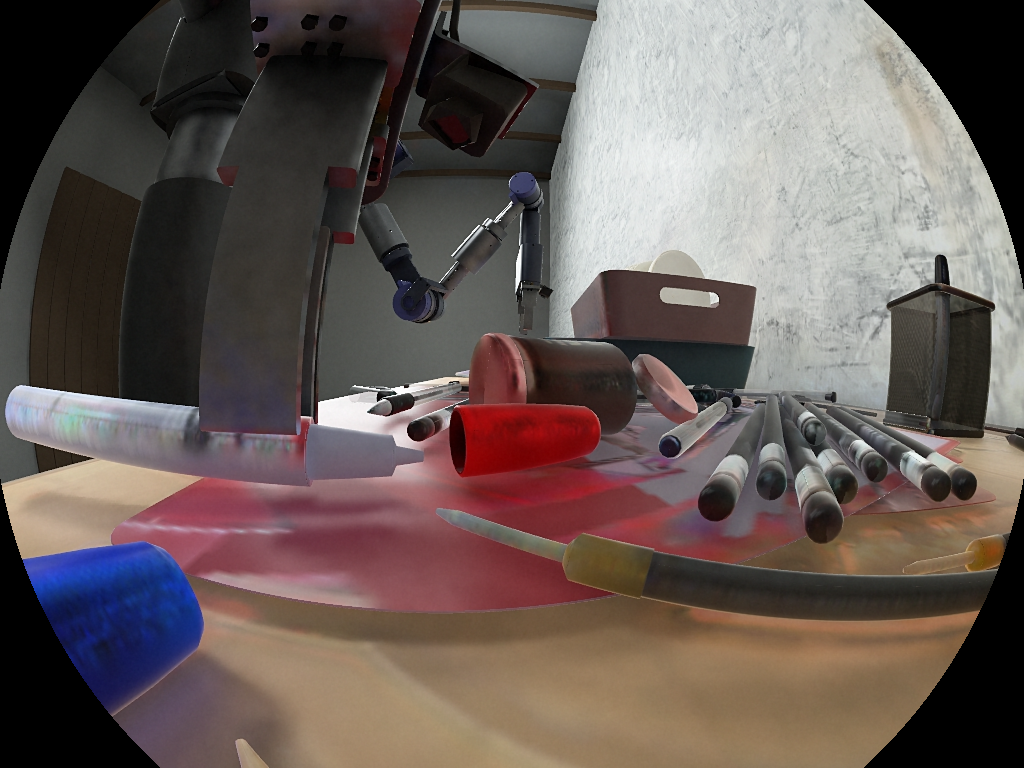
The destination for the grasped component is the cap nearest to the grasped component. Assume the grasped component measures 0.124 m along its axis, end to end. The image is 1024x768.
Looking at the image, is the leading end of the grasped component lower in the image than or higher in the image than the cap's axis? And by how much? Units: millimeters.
lower, 3 mm

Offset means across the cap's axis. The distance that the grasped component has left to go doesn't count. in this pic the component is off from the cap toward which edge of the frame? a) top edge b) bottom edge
b

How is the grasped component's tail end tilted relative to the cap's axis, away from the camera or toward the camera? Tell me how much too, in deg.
away, 1°

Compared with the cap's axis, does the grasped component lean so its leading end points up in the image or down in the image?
down

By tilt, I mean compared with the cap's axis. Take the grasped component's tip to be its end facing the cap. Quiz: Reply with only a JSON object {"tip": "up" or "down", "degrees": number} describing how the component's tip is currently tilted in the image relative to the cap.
{"tip": "down", "degrees": 5}
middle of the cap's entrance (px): (457, 441)
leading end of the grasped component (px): (423, 456)
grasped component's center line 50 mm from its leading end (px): (204, 441)
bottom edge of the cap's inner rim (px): (459, 472)
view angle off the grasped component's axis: 81°
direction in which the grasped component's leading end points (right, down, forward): [0.92, 0.07, 0.38]
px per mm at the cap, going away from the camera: 1.1
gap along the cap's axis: 8 mm
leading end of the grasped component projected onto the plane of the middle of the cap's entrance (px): (457, 454)
